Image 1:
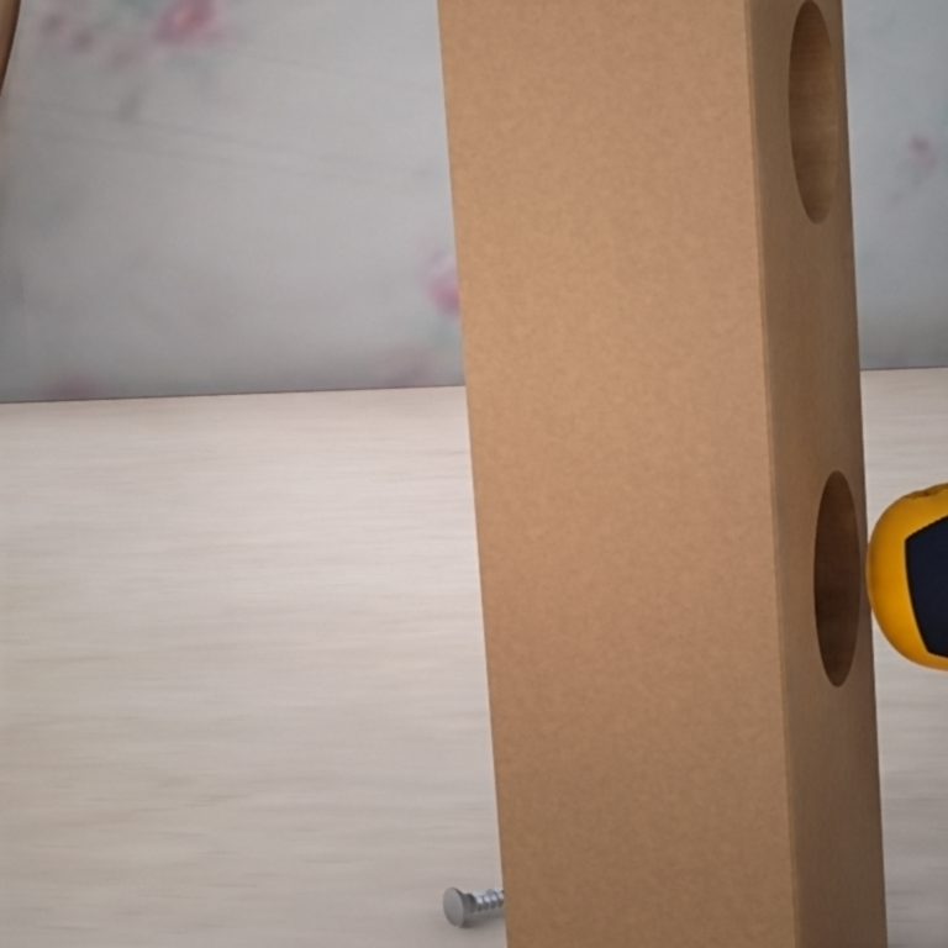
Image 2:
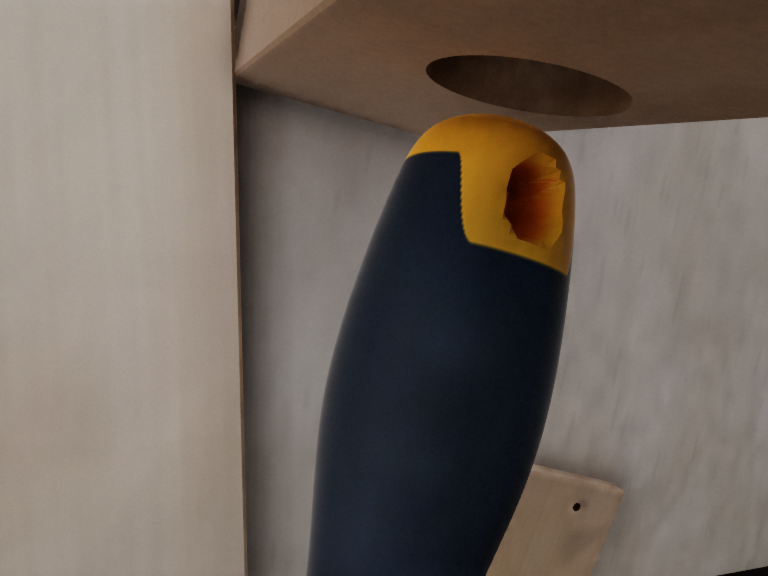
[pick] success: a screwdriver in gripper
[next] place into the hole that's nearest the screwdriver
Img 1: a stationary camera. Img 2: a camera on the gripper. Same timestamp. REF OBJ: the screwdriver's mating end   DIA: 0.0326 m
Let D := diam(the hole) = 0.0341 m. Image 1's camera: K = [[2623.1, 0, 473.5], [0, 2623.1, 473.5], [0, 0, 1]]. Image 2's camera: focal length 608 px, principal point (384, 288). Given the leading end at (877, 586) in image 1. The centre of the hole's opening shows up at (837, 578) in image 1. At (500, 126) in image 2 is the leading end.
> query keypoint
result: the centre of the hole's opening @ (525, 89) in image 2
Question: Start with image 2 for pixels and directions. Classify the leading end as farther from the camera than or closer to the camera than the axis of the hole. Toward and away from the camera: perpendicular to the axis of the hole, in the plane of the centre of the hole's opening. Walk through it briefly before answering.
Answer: Image 2: leading end at (500, 126), hole at (525, 89)
Image 1: leading end at (877, 586), hole at (837, 578)
Let g be the gap along the axis, d the offset away from image 2's camera, and s the offset to the right in image 2
s ≈ -2.5 mm
In image 2 it looks 6.3 mm out along the axis: 0.97 g + 0.23 d = 6.3
In image 1 it looks 1.2 mm across the axis (down is positive): 0.7 d - 0.71 s = 1.2
Solving: g = 6.7 mm, d = -0.8 mm
So: closer
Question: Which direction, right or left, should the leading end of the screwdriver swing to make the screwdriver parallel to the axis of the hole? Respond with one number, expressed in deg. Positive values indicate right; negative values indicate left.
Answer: -1
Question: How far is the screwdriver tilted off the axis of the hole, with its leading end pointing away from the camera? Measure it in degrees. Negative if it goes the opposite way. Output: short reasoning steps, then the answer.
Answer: If it were straight, the screwdriver would be seen about 80° from end-on
It's seen about 69° from end-on
Its back end leans 80 - 69 = 11° closer to the camera, so its leading end points farther from the camera
So: +11
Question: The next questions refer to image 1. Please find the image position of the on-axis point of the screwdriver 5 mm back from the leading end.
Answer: (907, 582)
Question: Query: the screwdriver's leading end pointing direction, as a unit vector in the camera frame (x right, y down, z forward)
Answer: [-0.87, 0.14, 0.48]
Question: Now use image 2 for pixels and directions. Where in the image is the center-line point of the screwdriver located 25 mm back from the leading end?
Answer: (464, 273)
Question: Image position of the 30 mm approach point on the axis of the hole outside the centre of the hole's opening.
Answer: (483, 268)
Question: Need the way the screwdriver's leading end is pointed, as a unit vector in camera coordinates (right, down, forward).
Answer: [0.25, -0.97, 0.07]
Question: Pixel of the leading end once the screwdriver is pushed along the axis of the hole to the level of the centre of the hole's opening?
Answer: (510, 85)
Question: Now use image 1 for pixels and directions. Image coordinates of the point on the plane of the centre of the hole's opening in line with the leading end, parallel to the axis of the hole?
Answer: (834, 586)
